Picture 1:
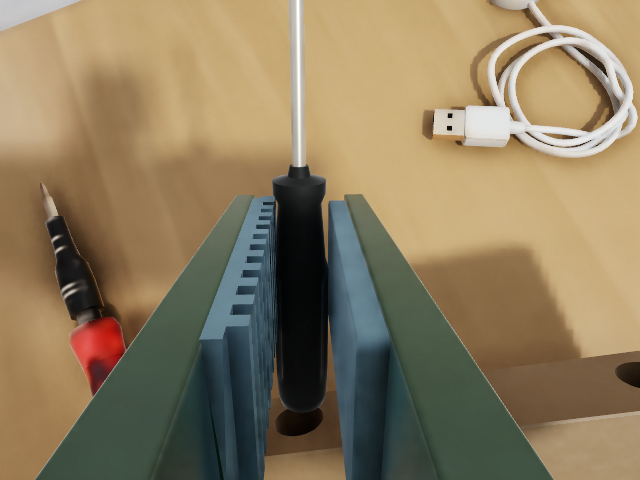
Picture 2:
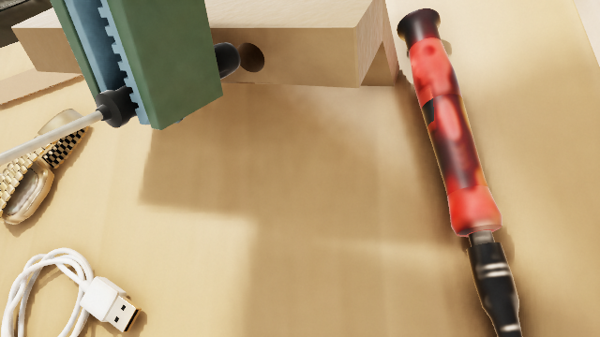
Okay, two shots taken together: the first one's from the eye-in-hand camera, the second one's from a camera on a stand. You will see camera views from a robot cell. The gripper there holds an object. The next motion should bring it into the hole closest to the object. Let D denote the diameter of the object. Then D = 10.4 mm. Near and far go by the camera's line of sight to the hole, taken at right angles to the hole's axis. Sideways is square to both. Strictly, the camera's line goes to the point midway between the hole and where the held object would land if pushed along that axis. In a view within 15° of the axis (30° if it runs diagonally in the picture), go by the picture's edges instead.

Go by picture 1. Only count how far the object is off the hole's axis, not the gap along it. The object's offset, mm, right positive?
1.6 mm

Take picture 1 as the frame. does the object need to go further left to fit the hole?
yes

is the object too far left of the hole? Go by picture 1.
no

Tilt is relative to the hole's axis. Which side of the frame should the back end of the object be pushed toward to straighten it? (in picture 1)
Left

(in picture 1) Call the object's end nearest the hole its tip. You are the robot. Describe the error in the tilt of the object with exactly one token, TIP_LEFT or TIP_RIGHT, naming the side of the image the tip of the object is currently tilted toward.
TIP_LEFT

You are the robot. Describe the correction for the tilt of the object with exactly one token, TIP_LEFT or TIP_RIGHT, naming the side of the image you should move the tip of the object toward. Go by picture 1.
TIP_RIGHT

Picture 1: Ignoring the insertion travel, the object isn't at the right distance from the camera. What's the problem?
It's too close to the camera.

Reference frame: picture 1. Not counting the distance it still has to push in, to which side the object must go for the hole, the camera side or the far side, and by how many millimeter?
To the far side, 4.5 mm.

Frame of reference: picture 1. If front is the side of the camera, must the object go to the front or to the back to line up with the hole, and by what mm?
To the back, 4.5 mm.

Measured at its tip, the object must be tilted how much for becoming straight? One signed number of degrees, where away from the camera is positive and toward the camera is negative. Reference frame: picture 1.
-10°
